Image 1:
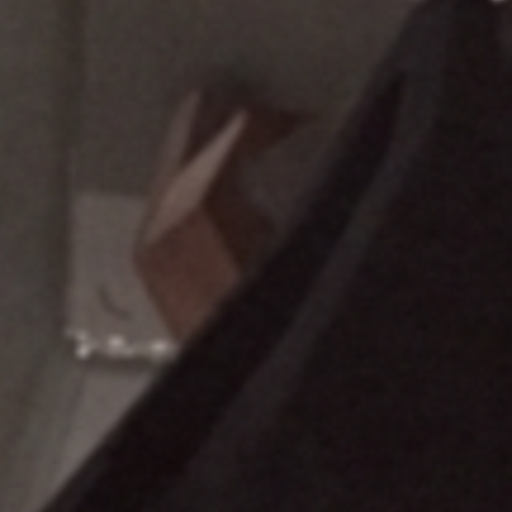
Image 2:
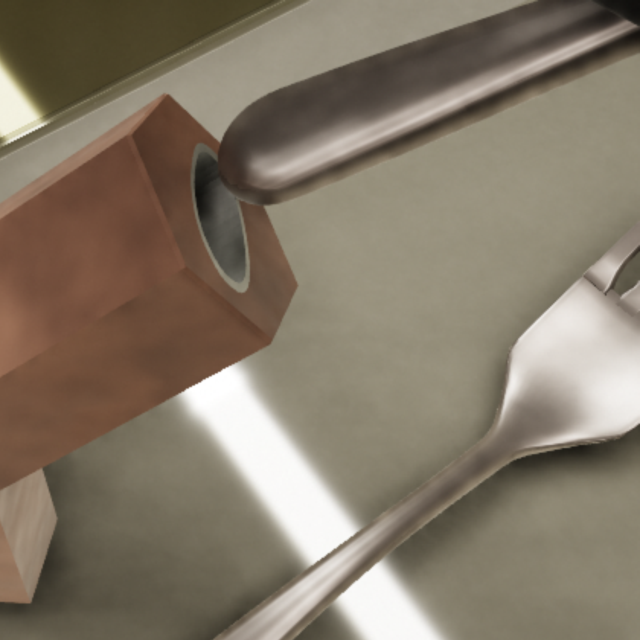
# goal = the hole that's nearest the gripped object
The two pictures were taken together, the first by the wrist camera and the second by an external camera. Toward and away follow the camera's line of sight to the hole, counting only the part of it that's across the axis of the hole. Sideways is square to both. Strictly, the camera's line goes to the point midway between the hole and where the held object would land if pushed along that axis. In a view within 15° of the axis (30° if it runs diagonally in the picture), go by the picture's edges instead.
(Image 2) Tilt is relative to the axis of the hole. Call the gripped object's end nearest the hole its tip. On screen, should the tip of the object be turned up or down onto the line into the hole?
down
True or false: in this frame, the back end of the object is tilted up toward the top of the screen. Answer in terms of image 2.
False
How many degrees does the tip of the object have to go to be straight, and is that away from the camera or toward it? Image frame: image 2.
5°, away from the camera
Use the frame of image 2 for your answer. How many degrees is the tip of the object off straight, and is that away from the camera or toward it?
5°, toward the camera
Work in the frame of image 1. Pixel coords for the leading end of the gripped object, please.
(282, 207)
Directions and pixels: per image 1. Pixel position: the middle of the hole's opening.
(303, 203)
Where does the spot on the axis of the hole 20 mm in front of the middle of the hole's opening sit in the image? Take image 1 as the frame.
(348, 173)
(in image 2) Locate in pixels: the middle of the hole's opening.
(219, 214)
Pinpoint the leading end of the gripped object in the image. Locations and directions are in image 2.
(218, 170)
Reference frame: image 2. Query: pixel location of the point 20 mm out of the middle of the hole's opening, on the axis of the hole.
(353, 132)
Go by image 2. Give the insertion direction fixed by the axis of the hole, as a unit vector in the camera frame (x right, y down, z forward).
[-0.75, 0.41, 0.51]
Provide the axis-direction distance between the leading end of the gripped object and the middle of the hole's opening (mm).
2.7
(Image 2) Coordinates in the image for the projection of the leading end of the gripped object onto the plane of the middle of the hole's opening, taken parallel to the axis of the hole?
(201, 180)
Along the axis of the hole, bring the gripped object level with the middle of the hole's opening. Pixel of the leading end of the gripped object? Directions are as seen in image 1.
(277, 210)
